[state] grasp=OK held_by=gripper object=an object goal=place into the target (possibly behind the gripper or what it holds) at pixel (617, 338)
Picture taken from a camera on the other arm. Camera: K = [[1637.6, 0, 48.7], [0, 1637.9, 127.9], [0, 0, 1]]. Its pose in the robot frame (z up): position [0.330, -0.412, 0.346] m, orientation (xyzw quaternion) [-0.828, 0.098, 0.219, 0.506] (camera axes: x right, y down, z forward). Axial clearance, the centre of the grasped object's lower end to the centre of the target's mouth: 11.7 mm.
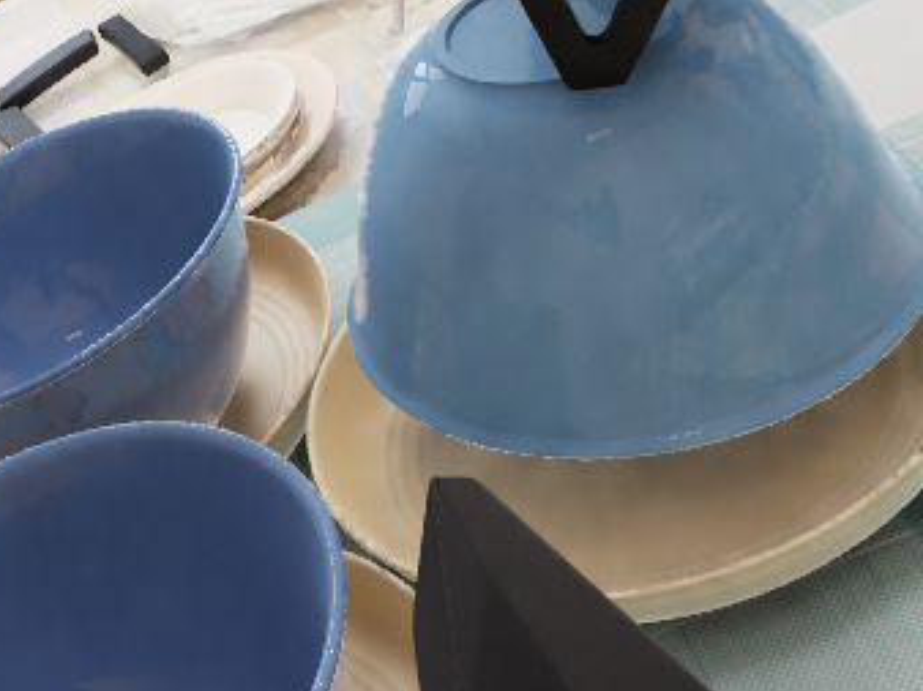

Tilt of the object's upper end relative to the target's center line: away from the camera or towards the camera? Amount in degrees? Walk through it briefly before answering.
If it were straight, the object would be seen about 54° from end-on
It's seen about 54° from end-on
Its upper end leans 54 - 54 = 0°
Answer: 0 degrees
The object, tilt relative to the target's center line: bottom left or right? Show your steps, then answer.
Bottom at [624, 263]
50 mm back along its center line: [588, 125]
If it were straight, that would be at [568, 131]
The difference has a component of 20.4 px right
At about 3.62 px/mm, that's 20.4 / 3.62 = 5.6 mm
Its upper end leans asin(5.6 / 50) = 6° that way, so its bottom points left
Answer: Left
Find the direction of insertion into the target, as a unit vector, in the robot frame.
[0.00, 0.00, -1.00]
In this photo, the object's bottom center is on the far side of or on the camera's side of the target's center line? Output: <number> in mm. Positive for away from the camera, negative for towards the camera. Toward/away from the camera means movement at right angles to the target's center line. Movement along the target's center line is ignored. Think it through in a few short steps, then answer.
Bottom at [624, 263], target at [617, 338]
Gap along the axis ≈ 11.7 mm
Pushed straight in, it lands at [637, 293]
Its miss has a component of 36.3 px away from the camera
Scale that way ≈ 2.07 px/mm
Offset = 36.3 / 2.07 = 17.5 mm
Answer: 17.5
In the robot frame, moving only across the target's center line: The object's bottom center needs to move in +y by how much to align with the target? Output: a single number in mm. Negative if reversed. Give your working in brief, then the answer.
Move right ≈ -10.3 mm, along [1.00, -0.01, 0.00]
Move away from the camera ≈ -17.5 mm, along [0.01, 1.00, 0.00]
y: -10.3 × -0.01 + -17.5 × 1.0 = -17.4 mm
Answer: -17.4
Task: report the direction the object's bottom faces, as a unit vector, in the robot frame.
[-0.11, 0.01, -0.99]
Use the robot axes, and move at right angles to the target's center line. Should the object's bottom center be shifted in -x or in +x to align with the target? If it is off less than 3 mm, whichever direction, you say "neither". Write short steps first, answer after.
Move right ≈ -10.3 mm, along [1.00, -0.01, 0.00]
Move away from the camera ≈ -17.5 mm, along [0.01, 1.00, 0.00]
x: -10.3 × 1.0 + -17.5 × 0.01 = -10.5 mm
Answer: -x
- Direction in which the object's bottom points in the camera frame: [0.36, 0.83, 0.43]
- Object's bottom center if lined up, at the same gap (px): [604, 308]
